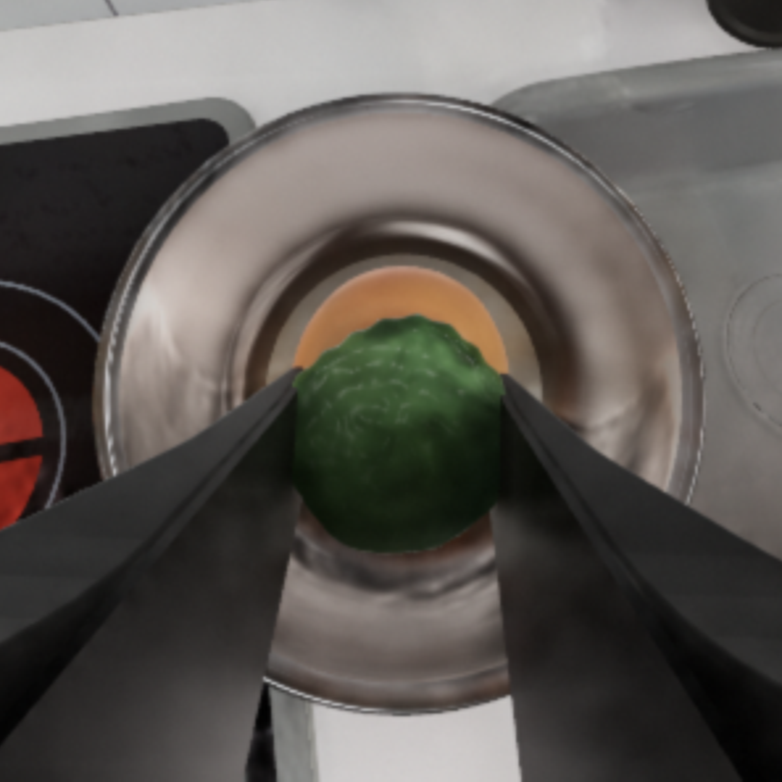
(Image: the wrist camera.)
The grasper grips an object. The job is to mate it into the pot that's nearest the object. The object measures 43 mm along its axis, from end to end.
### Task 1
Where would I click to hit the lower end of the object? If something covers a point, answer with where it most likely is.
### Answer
(403, 362)

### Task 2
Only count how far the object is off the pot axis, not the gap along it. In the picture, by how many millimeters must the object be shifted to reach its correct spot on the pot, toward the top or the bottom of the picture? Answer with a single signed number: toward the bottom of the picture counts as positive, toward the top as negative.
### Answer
-4.5 mm

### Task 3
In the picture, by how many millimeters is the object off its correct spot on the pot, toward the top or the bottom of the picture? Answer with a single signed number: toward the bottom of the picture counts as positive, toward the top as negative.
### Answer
+4.5 mm

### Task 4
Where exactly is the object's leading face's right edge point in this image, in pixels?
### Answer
(502, 364)

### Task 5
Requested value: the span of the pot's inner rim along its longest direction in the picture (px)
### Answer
590 px

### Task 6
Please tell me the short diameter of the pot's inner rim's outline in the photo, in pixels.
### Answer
577 px

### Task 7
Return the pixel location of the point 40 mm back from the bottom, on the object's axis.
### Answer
(392, 436)

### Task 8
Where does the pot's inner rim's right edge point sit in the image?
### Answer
(686, 349)

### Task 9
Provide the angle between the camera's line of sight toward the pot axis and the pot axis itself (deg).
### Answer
11.1°

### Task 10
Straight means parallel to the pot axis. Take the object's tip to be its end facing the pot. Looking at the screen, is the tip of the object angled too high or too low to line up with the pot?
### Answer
Too high

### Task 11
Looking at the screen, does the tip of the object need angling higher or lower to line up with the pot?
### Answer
Lower

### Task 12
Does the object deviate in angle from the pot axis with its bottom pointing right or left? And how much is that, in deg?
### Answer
right, 2.5°

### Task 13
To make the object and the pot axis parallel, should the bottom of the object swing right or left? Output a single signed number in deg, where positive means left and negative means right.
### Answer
2.5

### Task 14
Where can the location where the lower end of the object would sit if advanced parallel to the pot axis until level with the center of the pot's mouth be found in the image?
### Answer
(402, 369)

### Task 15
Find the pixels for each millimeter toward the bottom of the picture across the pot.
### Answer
5.1

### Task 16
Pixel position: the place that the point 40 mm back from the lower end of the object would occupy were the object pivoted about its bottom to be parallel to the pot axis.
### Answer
(407, 311)

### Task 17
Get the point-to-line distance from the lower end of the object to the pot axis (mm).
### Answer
4.5 mm

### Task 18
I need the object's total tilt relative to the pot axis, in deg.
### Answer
23.7°
